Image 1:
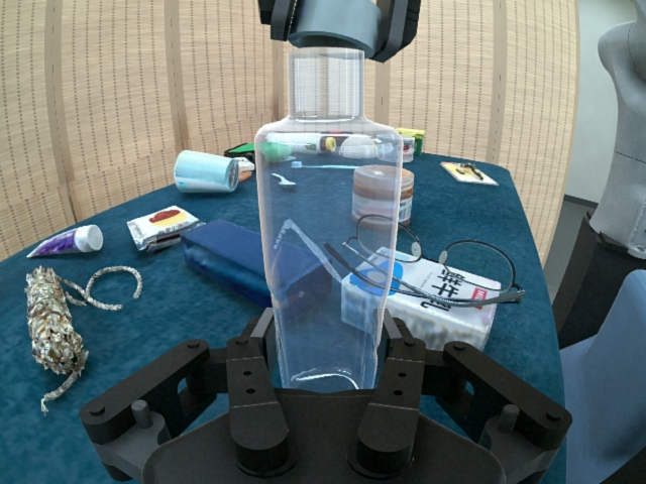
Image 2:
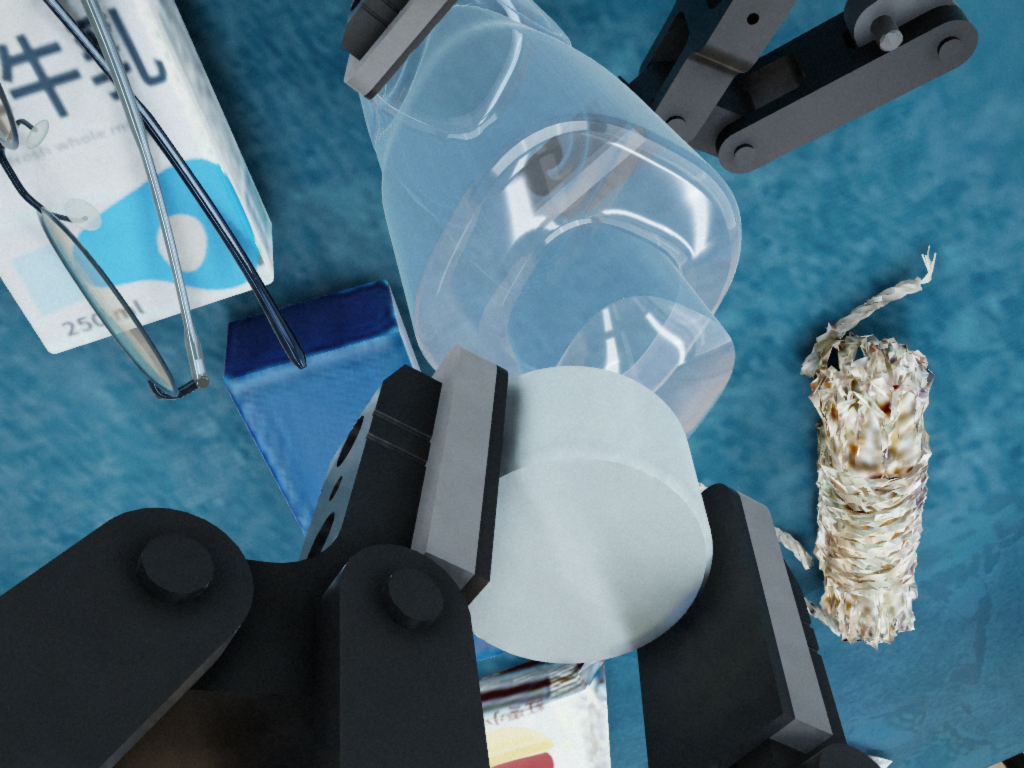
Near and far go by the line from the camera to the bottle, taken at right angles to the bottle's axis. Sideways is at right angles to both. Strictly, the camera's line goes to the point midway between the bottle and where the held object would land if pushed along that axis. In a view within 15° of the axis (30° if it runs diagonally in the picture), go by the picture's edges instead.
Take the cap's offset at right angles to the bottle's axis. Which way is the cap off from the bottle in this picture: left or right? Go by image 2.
left

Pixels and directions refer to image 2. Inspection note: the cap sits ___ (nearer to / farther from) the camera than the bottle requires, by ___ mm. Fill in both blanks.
Farther from, 4.2 mm

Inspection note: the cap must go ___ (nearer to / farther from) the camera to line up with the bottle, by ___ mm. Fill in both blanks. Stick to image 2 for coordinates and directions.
Nearer to, 4.2 mm

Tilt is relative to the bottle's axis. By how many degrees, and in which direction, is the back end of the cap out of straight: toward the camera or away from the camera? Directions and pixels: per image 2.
7°, toward the camera

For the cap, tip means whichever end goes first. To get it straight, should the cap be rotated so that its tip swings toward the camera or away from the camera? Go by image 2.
Toward the camera

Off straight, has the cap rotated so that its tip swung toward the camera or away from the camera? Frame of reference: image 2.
Away from the camera

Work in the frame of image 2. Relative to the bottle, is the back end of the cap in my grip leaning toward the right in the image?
No

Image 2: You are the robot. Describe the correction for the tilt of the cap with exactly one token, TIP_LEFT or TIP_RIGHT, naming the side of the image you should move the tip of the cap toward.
TIP_LEFT
